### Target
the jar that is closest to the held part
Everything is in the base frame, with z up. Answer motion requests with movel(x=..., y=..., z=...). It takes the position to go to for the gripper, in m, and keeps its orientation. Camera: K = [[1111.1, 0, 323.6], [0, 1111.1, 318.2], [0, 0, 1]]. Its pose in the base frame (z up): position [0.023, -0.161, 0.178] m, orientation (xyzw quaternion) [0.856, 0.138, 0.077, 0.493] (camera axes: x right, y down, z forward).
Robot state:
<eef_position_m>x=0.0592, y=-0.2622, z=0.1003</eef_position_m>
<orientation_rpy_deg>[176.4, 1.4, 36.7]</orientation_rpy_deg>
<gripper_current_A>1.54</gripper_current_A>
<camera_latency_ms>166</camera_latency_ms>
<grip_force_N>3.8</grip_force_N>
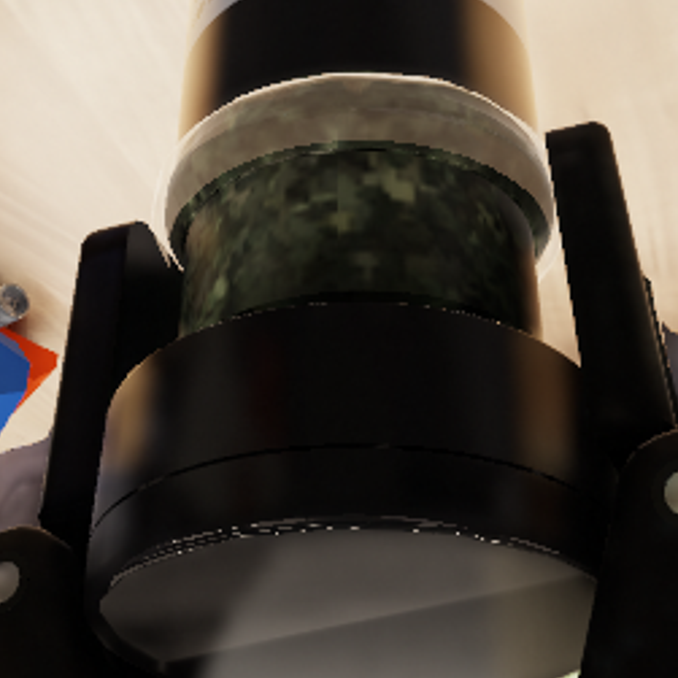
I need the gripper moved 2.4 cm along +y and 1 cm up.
movel(x=0.0592, y=-0.2382, z=0.1103)
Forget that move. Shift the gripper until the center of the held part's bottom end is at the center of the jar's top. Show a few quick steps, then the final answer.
Now at x=0.0592, y=-0.2622, z=0.1003
Move by x=0.0033, y=-0.0079, z=-0.0107
x: 0.0592 + 0.0033 = 0.0625
y: -0.2622 - 0.0079 = -0.2701
z: 0.1003 - 0.0107 = 0.0896
=> movel(x=0.0625, y=-0.2701, z=0.0896)
